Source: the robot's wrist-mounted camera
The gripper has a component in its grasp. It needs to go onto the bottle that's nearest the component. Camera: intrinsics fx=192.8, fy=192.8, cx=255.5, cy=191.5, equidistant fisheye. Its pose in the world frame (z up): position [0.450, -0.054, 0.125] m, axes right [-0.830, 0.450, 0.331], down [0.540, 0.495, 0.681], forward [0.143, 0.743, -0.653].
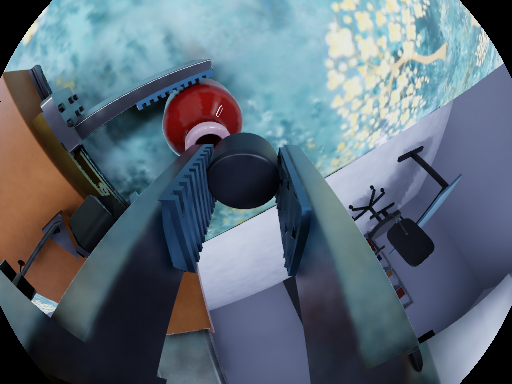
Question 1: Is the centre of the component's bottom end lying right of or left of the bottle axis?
right
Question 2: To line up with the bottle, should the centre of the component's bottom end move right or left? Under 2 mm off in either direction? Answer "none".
left
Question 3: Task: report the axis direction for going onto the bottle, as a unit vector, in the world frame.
[0.00, 0.00, -1.00]
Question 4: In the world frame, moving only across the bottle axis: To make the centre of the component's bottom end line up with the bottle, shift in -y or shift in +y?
-y
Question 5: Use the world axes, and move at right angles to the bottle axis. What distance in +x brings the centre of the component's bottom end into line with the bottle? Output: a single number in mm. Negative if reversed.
+10.5
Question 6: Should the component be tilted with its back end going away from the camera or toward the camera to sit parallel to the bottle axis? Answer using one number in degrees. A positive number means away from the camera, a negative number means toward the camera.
+9
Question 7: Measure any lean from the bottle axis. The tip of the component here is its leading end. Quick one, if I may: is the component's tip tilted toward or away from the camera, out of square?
Away
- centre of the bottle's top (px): (209, 149)
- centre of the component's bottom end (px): (244, 162)
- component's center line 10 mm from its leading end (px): (242, 177)
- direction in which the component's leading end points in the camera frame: [0.01, -0.66, 0.75]
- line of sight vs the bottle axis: 32°
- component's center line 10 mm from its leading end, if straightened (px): (252, 178)
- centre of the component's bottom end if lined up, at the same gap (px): (215, 169)
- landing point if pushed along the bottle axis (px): (234, 142)
